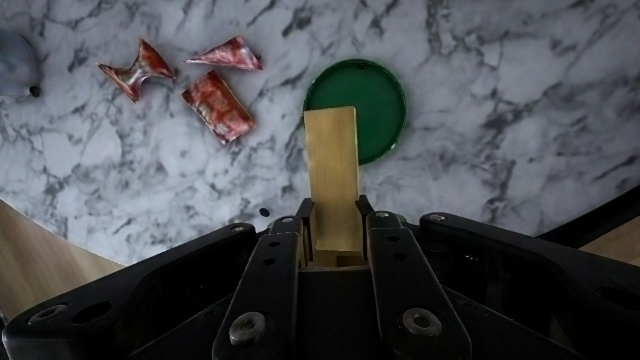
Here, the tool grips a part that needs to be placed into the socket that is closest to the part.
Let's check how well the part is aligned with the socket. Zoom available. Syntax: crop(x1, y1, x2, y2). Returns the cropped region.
crop(150, 40, 450, 340)
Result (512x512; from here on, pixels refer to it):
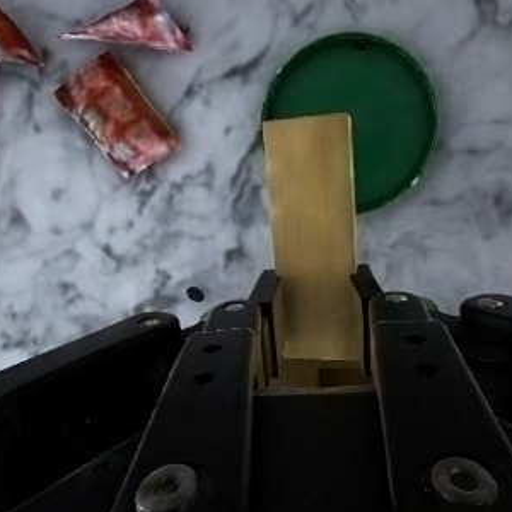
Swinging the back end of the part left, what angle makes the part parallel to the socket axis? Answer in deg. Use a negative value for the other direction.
-0.1
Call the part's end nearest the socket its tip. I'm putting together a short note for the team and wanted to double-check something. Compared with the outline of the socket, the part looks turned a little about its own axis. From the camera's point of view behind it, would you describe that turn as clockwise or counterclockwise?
Clockwise
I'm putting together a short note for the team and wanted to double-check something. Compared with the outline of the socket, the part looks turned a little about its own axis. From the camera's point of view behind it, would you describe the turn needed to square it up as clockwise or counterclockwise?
Counterclockwise
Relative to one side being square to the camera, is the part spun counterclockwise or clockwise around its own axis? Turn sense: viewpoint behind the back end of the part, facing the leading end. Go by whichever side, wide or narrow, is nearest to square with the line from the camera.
clockwise
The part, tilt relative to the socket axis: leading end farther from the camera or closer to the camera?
closer
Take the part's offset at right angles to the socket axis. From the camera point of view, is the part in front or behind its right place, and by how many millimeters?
In front, 7.3 mm
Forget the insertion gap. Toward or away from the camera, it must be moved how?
Away from the camera
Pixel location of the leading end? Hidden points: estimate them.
(323, 349)
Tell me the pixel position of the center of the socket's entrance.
(350, 383)
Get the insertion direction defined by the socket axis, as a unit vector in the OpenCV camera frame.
[0.10, 0.90, 0.42]
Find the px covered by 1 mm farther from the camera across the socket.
2.0
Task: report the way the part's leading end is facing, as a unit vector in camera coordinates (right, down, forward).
[0.08, 0.98, 0.19]
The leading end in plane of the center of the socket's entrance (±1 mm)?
no
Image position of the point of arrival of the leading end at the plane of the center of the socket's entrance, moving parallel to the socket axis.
(327, 399)
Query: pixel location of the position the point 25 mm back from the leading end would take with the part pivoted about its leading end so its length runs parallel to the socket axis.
(318, 287)
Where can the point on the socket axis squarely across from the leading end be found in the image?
(348, 334)
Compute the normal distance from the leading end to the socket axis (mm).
11.6
